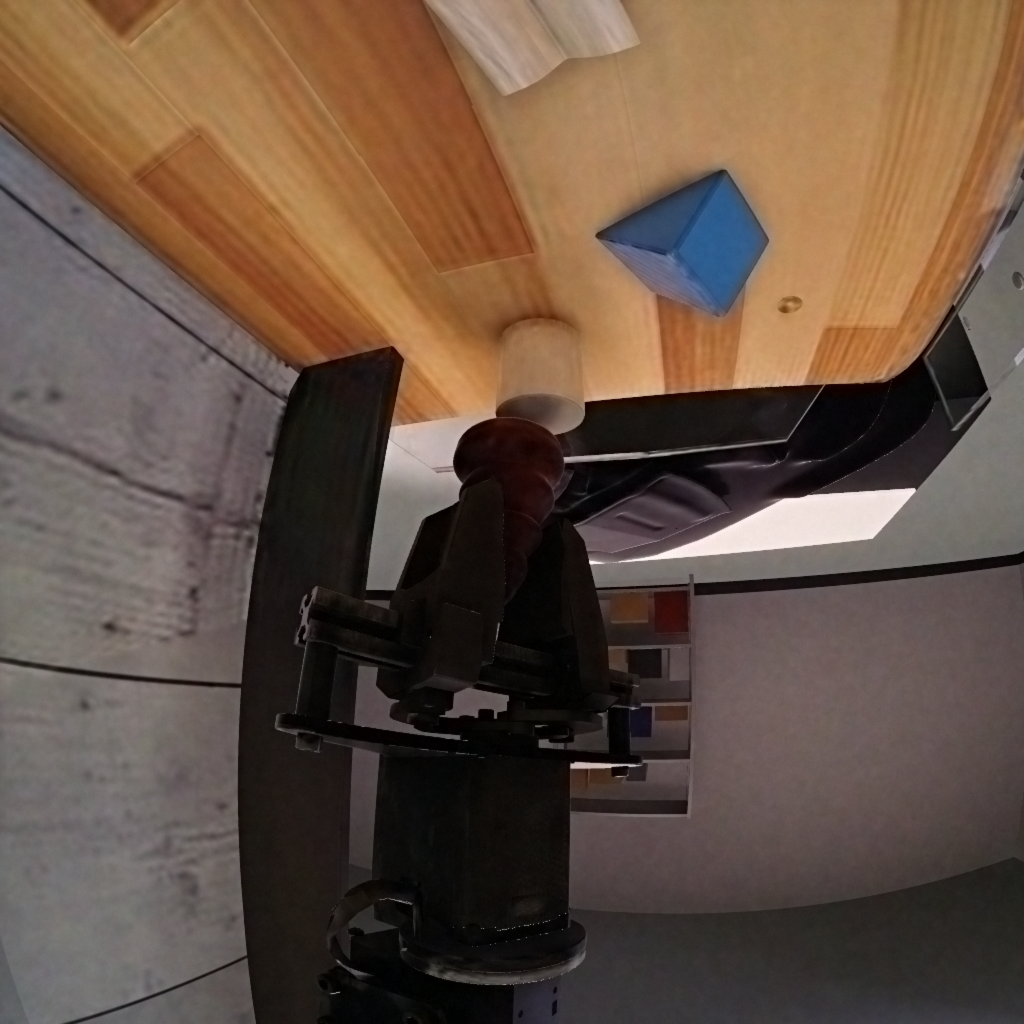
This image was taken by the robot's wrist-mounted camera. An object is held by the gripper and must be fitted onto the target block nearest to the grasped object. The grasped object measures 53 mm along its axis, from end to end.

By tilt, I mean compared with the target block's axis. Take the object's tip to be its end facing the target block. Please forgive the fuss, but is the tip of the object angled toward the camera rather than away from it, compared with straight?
No
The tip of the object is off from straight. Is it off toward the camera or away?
away
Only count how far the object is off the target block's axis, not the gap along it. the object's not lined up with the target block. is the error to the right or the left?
to the left
